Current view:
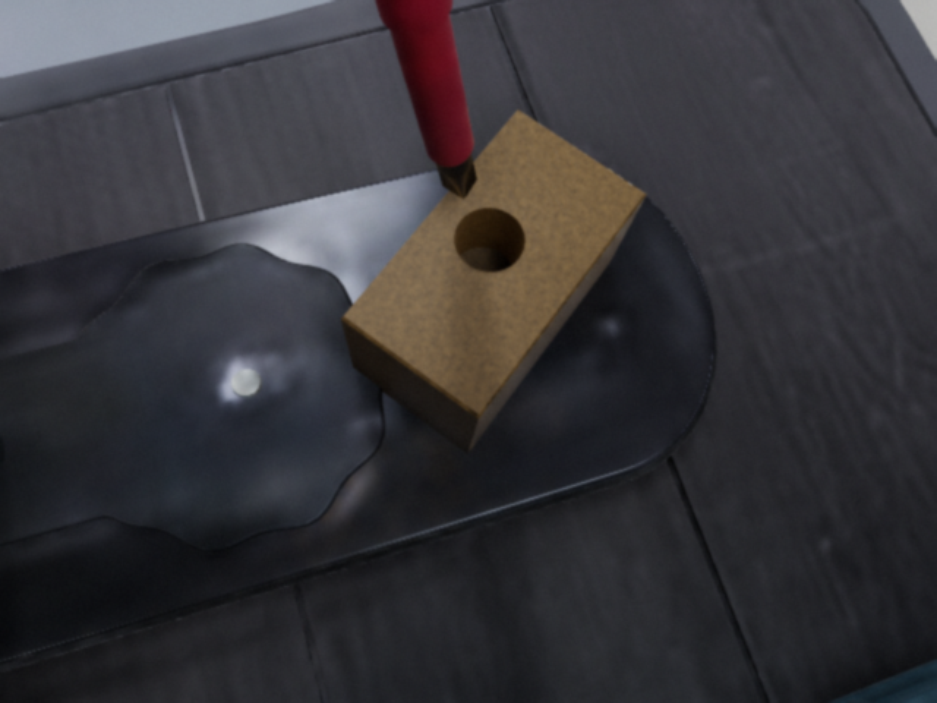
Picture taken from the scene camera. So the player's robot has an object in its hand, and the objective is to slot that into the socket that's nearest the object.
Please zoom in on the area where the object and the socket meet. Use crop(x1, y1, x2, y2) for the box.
crop(360, 80, 590, 310)
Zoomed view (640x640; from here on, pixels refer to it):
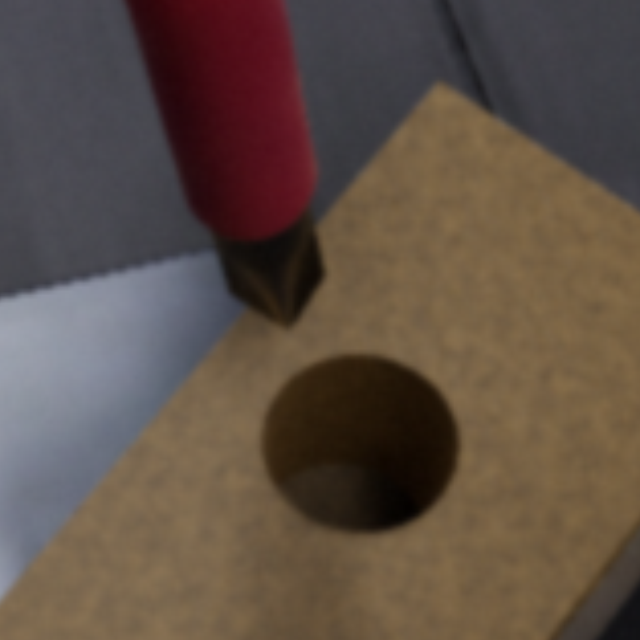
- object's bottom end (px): [286, 321]
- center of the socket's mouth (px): [360, 442]
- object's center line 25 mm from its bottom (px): [229, 79]
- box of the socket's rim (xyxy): [262, 354, 458, 532]
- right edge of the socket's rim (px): [459, 457]
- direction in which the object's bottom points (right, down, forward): [0.11, 0.33, 0.94]
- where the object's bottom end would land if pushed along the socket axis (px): [282, 359]

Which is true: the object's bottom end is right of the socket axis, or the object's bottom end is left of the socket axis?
left

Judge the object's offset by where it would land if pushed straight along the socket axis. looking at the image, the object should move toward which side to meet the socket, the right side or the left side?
the right side

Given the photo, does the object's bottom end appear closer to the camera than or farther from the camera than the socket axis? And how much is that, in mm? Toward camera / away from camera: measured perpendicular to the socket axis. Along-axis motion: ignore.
farther, 5 mm

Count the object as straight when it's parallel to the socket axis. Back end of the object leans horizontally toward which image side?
Left
